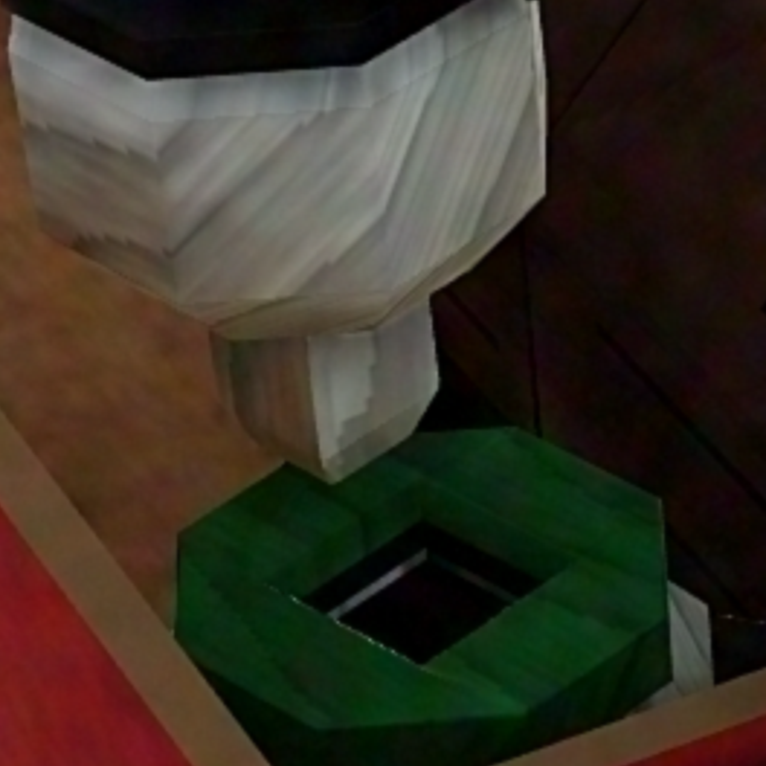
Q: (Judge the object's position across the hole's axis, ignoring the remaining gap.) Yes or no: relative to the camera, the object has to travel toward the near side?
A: No

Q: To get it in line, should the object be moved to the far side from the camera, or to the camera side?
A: To the far side from the camera, 2 mm.

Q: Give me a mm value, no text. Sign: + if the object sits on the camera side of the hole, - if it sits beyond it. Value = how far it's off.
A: 2

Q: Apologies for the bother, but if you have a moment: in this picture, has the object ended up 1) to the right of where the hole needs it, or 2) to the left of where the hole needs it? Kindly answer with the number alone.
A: 2

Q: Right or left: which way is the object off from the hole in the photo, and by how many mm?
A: Left, 3 mm
